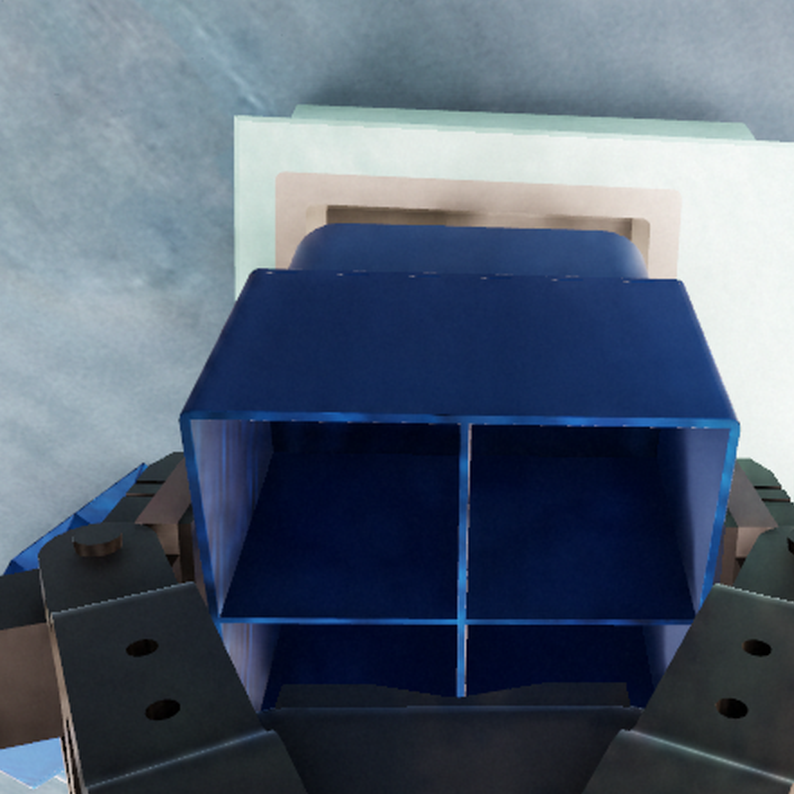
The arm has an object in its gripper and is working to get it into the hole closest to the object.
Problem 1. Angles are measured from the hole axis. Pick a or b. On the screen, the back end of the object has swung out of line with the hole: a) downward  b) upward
a
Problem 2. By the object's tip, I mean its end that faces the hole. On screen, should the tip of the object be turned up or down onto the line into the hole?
down
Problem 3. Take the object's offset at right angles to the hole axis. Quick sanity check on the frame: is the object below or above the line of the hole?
Above
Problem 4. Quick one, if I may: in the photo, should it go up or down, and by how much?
Down, 3 mm
